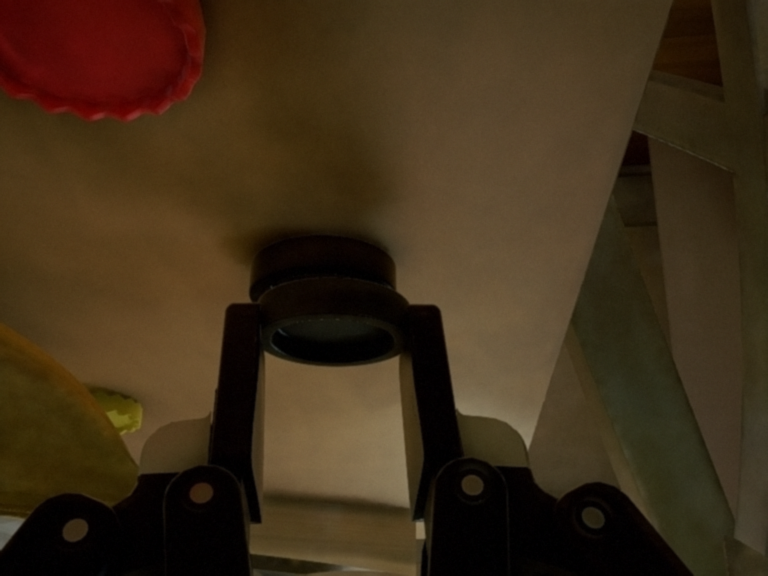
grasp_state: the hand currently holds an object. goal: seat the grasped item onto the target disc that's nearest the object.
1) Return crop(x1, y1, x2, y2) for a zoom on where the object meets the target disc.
crop(210, 140, 510, 440)
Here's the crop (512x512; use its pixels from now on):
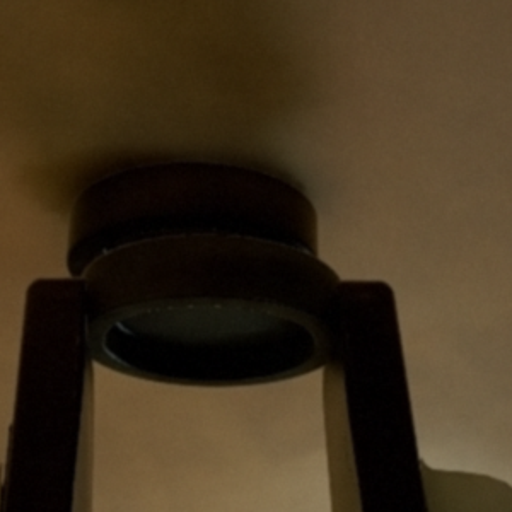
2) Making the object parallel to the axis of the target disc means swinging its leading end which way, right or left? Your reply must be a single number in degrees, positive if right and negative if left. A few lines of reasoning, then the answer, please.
Leading end at [211, 287]
10 mm back along its center line: [209, 366]
If it were straight, that would be at [210, 366]
The difference has a component of 1.0 px left
At about 8.58 px/mm, that's 1.0 / 8.58 = 0.1 mm
Its rear end leans asin(0.1 / 10) = 1° that way, so its leading end points right
So: -1
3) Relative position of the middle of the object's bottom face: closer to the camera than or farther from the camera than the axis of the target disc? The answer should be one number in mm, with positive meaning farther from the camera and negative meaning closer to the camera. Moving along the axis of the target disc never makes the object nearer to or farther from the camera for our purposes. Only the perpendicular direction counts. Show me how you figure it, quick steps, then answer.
Leading end at [211, 287], target disc at [193, 271]
Gap along the axis ≈ 4.8 mm
Pushed straight on, it lands at [212, 251]
Its miss has a component of 21.2 px closer to the camera
Scale that way ≈ 3.34 px/mm
Offset = 21.2 / 3.34 = 6.3 mm
So: -6.3
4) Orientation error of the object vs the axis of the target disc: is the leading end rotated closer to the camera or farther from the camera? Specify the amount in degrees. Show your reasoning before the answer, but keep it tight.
If it were straight, the object would be seen about 67° from end-on
It's seen about 68° from end-on
Its rear end leans 68 - 67 = 1° farther from the camera, so its leading end points closer to the camera
So: closer, 1°
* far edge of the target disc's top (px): [193, 319]
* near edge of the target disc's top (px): [193, 216]
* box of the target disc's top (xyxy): [66, 216, 317, 318]
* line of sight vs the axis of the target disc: 66°
